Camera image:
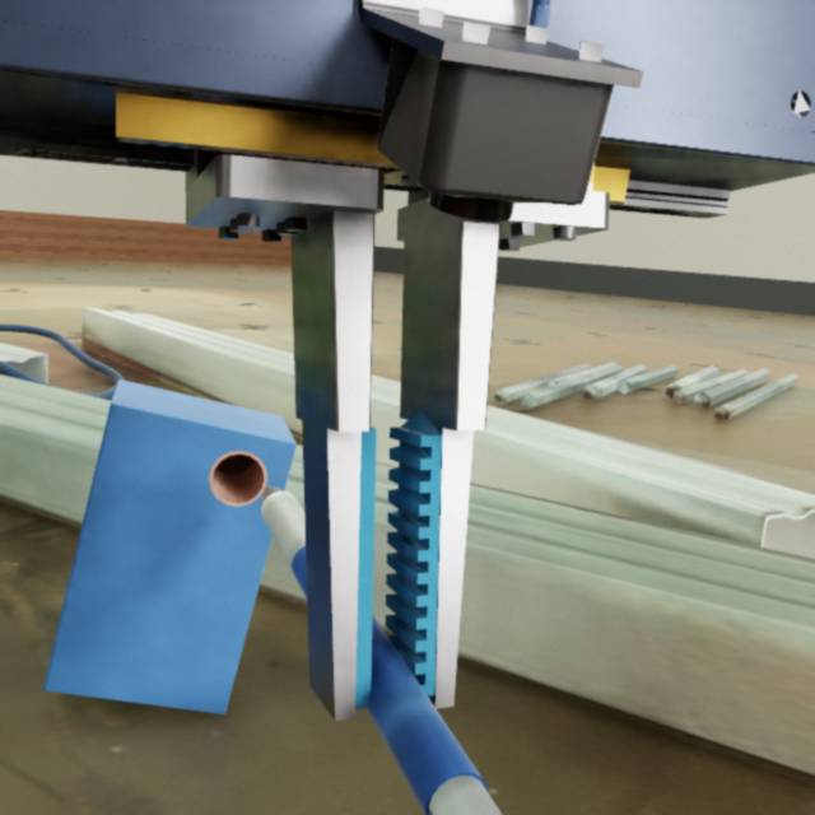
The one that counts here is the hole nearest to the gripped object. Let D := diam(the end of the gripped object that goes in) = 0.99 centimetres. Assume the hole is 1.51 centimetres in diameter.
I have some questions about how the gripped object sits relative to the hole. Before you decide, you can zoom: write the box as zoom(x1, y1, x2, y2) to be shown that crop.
zoom(190, 390, 340, 540)
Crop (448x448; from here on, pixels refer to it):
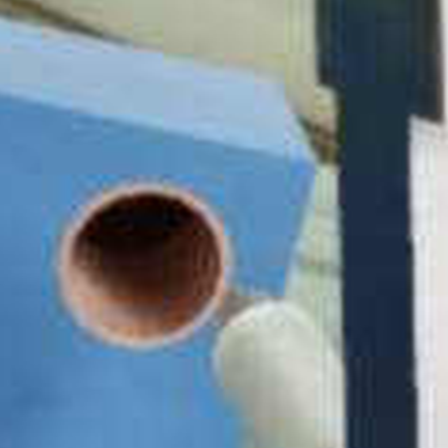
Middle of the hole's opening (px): [145, 265]
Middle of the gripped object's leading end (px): [230, 291]
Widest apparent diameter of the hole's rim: 154 px
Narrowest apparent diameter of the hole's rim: 143 px
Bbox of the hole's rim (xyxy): [67, 191, 222, 338]
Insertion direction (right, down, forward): [-0.24, -0.19, 0.95]
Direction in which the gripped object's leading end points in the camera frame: [-0.34, -0.26, 0.90]
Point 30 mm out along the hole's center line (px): [166, 354]
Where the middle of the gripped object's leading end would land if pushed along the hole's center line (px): [212, 237]

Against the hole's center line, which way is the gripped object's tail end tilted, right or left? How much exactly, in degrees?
5 degrees right

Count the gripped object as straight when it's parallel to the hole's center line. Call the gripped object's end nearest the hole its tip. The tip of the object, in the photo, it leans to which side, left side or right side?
left

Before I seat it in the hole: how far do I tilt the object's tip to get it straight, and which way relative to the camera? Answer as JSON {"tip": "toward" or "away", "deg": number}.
{"tip": "away", "deg": 6}

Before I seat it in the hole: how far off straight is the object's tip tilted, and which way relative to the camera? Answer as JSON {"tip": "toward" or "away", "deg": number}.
{"tip": "toward", "deg": 6}

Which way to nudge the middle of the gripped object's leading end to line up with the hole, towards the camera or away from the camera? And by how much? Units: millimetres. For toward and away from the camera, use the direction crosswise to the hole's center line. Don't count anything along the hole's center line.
0.9 mm away

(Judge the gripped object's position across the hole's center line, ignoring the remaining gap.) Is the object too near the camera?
Yes
